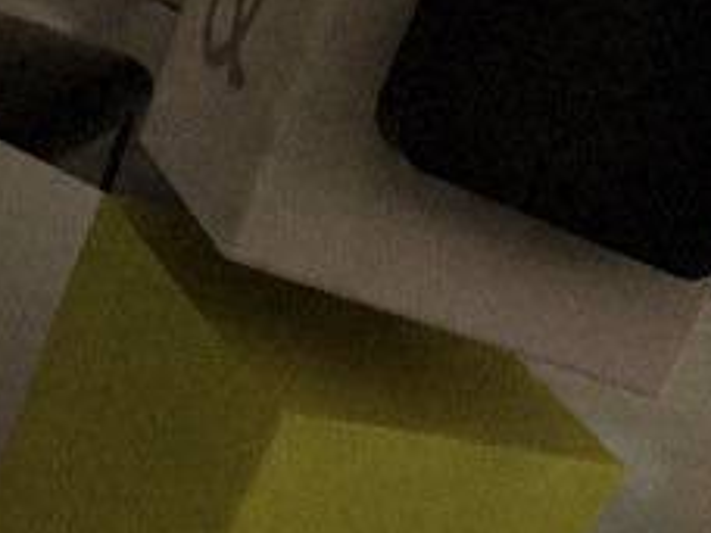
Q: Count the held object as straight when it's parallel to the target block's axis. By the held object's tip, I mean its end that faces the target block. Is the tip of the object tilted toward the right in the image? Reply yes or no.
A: yes

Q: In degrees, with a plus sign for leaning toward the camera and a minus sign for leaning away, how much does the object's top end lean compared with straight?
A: -7°

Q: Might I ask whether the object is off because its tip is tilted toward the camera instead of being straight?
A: Yes

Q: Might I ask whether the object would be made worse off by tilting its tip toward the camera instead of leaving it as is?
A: Yes
